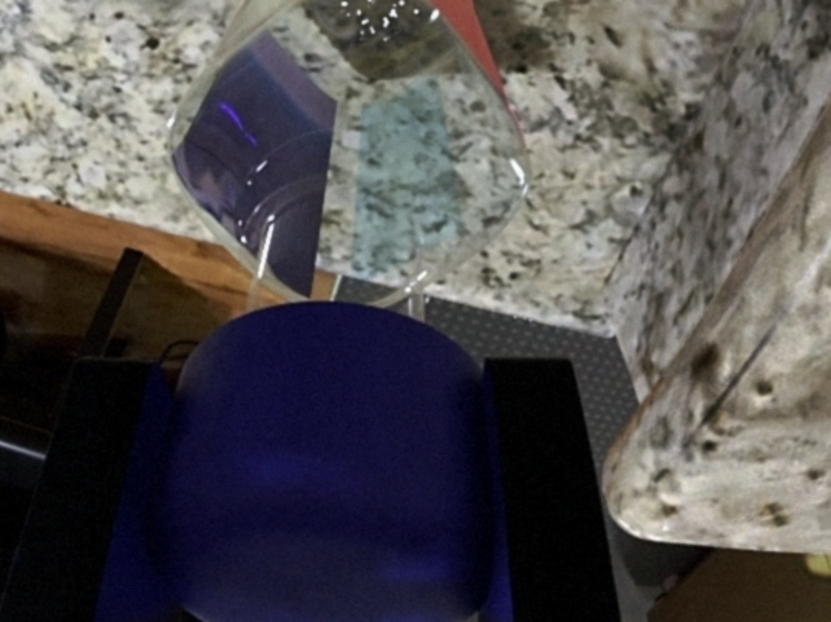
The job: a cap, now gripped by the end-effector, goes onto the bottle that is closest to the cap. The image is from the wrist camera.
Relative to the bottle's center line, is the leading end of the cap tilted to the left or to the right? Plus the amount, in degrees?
2 degrees right
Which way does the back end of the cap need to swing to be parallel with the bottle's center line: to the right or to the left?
right
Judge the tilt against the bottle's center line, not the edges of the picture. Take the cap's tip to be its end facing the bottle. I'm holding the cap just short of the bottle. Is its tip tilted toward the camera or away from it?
Toward the camera.
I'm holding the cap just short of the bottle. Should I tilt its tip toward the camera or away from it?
Away from the camera.
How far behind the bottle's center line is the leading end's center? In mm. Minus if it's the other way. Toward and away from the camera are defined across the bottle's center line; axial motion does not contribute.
-14
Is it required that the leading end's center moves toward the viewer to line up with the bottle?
no
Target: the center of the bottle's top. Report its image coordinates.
[334, 321]
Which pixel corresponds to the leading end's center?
[334, 418]
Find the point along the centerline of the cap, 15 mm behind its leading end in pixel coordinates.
[321, 550]
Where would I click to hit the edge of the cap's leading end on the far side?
[328, 506]
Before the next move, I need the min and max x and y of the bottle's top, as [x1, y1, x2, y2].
[246, 247, 424, 385]
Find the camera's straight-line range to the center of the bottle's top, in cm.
10.8 cm
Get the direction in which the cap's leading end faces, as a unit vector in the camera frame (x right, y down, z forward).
[0.06, -0.60, 0.80]
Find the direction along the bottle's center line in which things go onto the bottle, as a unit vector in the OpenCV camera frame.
[0.03, -0.57, 0.82]
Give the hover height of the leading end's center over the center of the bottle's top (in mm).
32
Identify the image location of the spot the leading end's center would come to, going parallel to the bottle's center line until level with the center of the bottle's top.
[346, 238]
